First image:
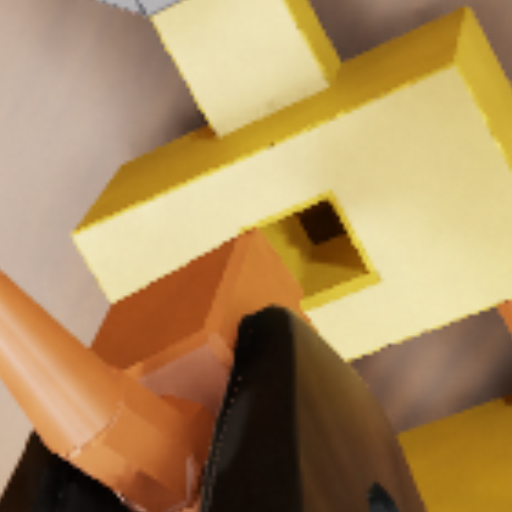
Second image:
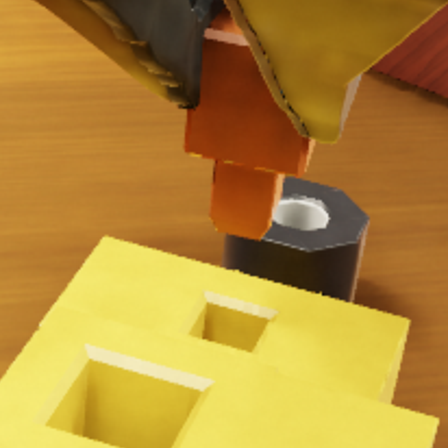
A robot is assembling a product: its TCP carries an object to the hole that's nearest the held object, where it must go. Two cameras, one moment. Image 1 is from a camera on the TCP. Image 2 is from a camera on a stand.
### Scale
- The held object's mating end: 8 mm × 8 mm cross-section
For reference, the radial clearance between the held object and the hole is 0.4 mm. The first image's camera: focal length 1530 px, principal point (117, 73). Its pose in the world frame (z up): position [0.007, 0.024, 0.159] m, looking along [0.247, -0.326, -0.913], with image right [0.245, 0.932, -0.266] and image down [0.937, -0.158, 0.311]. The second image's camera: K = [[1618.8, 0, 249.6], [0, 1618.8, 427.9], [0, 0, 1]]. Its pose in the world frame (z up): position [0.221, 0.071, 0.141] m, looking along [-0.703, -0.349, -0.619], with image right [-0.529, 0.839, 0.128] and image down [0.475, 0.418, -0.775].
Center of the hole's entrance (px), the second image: (229, 321)
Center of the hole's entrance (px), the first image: (309, 255)
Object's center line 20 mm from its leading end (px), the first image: (210, 378)
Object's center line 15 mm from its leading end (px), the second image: (256, 124)
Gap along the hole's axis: 11.4 mm
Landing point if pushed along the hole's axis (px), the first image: (271, 215)

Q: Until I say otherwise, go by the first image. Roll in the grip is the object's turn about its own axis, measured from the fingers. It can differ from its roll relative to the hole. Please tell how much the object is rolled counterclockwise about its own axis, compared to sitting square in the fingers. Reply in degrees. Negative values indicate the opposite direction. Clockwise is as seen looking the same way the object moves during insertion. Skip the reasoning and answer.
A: +7
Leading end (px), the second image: (242, 225)

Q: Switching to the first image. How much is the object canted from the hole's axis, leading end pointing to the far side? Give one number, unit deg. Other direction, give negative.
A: -2

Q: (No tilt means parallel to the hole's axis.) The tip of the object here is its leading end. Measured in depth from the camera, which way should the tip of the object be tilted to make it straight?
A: Away from the camera

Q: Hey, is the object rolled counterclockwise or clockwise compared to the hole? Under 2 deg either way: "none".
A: Counterclockwise
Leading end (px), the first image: (250, 263)

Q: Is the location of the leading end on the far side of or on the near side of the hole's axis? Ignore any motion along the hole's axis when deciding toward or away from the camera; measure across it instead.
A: Near side
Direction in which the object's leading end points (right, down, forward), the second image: [-0.11, 0.74, 0.66]
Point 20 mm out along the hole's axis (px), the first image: (274, 351)
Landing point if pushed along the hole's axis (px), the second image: (231, 298)

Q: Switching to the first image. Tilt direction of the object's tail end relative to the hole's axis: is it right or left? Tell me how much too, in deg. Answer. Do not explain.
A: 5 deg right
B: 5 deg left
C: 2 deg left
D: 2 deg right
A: D
